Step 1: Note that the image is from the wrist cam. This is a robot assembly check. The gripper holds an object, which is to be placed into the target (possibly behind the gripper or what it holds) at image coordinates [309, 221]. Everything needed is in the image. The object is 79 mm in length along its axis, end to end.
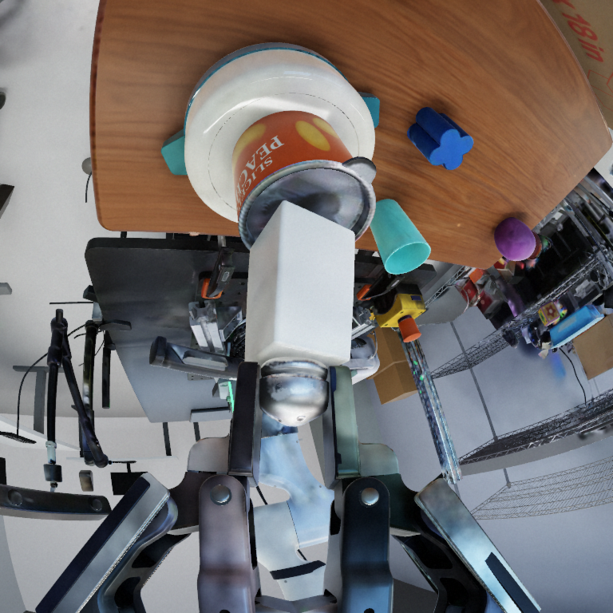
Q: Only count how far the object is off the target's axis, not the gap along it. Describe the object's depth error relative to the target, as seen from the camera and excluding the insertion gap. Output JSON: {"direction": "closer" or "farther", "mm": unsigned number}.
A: {"direction": "farther", "mm": 2.0}
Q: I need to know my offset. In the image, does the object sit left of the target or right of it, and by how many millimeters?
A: Left of it, 6.5 mm
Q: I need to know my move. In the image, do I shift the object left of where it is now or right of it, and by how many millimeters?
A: Right of it, 6.5 mm
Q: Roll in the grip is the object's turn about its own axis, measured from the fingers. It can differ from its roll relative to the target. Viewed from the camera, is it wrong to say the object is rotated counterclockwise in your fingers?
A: Yes
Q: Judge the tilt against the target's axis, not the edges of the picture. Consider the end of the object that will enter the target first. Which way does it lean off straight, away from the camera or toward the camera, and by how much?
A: Away from the camera, 5°
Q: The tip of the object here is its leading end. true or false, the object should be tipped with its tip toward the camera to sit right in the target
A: true
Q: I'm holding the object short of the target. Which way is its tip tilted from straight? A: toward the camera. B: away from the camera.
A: B
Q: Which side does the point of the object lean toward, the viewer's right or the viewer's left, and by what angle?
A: The viewer's right, 14°
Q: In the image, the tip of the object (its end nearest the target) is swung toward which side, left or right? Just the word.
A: right
